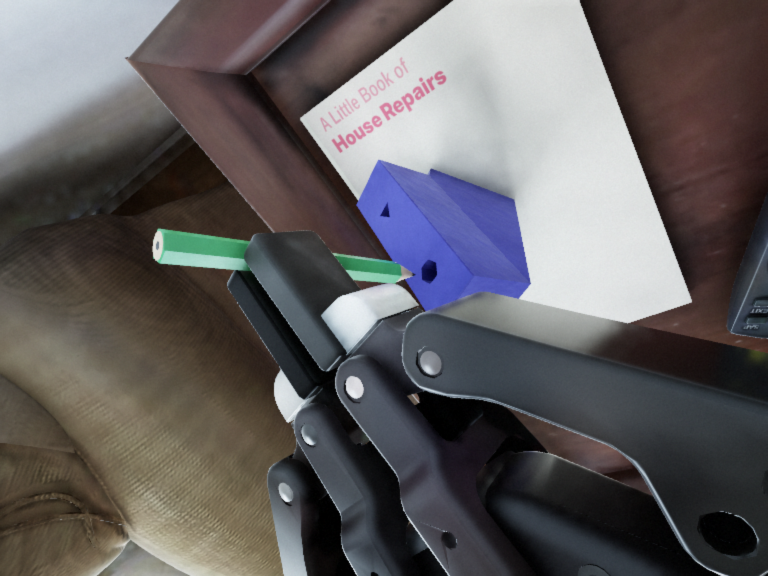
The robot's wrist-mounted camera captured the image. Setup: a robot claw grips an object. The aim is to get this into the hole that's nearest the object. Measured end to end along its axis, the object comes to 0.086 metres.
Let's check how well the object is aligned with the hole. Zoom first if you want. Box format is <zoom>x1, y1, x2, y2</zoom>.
<zoom>350, 200, 480, 330</zoom>
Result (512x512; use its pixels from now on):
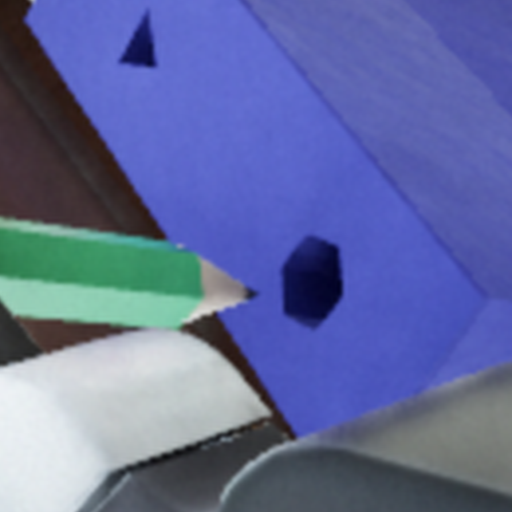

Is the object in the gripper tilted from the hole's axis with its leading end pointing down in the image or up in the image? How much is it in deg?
0°

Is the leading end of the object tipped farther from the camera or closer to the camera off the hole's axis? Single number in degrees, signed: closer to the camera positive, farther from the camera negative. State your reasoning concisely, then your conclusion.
If it were straight, the object would be seen about 50° from end-on
It's seen about 40° from end-on
Its tail end leans 50 - 40 = 10° closer to the camera, so its leading end points farther from the camera
So: -10

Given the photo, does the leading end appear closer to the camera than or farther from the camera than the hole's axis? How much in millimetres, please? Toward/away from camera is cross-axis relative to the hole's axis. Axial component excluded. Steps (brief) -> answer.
Leading end at [256, 294], hole at [311, 281]
Gap along the axis ≈ 1.4 mm
Pushed straight in, it lands at [268, 296]
Its miss has a component of 41.1 px farther from the camera
Scale that way ≈ 7.21 px/mm
Offset = 41.1 / 7.21 = 5.7 mm
So: Farther, 5.7 mm

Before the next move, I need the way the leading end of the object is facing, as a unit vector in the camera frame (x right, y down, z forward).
[0.70, 0.05, 0.71]
